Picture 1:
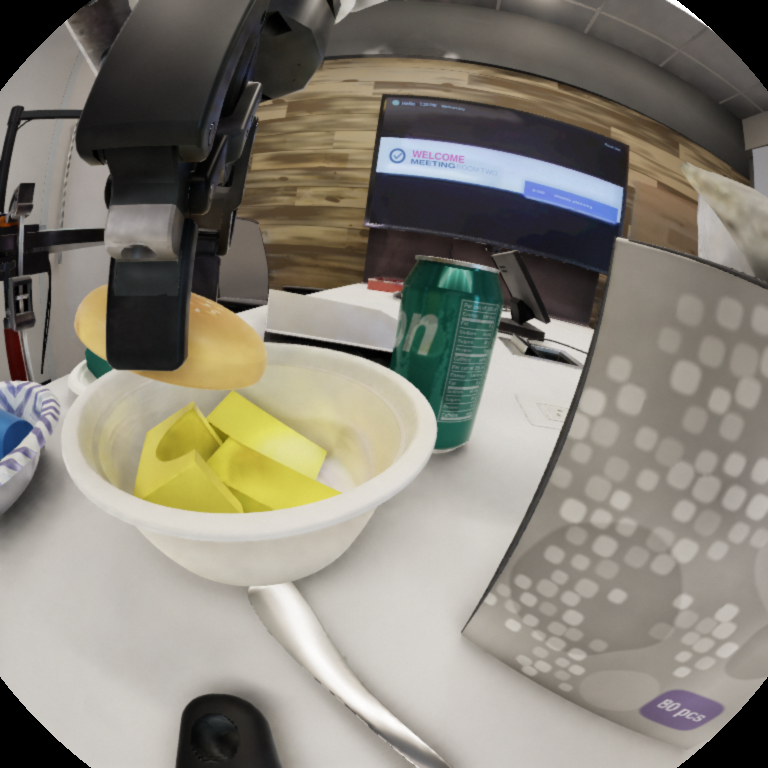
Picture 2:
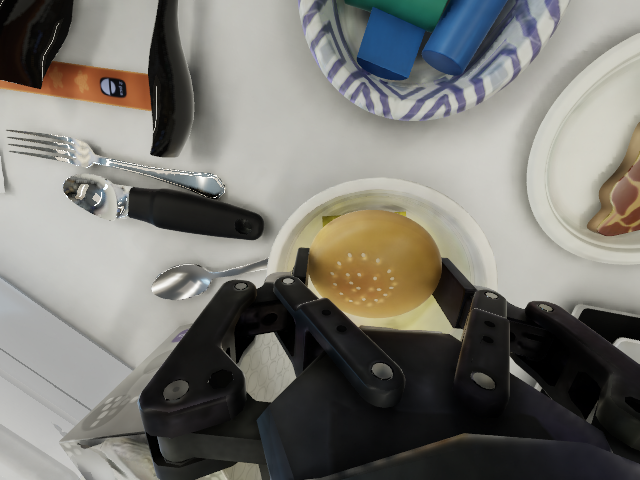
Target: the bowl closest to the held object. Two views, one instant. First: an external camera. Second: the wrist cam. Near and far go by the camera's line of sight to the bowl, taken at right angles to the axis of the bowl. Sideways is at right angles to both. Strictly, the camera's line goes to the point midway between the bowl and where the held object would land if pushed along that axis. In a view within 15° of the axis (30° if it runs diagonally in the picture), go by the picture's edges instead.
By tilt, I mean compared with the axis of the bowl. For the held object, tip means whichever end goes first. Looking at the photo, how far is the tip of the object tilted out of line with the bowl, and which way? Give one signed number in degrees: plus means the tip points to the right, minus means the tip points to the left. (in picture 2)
2°
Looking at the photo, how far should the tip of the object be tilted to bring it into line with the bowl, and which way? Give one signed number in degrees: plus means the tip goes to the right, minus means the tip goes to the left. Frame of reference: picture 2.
-2°
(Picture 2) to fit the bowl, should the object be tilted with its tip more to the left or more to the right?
left
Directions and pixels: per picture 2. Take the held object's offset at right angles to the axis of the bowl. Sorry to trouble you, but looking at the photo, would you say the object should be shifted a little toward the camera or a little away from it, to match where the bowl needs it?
away
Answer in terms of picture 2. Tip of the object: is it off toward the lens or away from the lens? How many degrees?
Toward the lens, 20°
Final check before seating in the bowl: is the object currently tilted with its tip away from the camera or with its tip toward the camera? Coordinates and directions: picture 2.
It is tilted with its tip 20° toward the camera.
